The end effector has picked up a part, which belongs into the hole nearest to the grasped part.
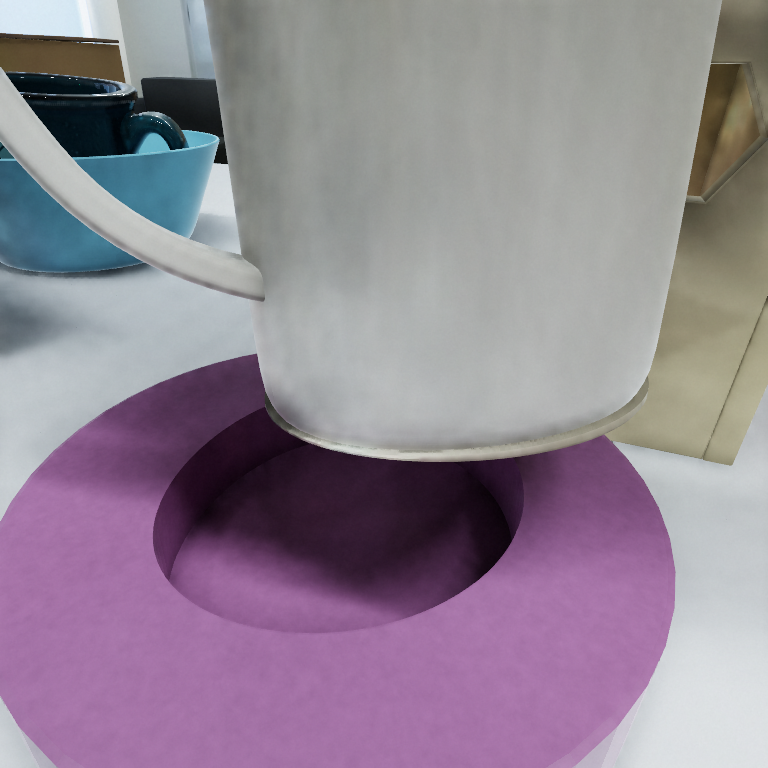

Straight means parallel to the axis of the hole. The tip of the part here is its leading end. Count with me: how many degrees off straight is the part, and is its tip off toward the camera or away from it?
10 degrees, toward the camera.

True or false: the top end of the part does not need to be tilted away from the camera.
True

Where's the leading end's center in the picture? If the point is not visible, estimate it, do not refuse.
(447,376)

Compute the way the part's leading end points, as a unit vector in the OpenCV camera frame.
[0.02, 0.94, 0.33]

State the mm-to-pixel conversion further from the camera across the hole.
2.7

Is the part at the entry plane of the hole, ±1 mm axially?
No

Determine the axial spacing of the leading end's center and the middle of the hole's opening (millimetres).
26.3 mm

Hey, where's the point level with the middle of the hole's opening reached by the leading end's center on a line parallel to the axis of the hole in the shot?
(438,472)
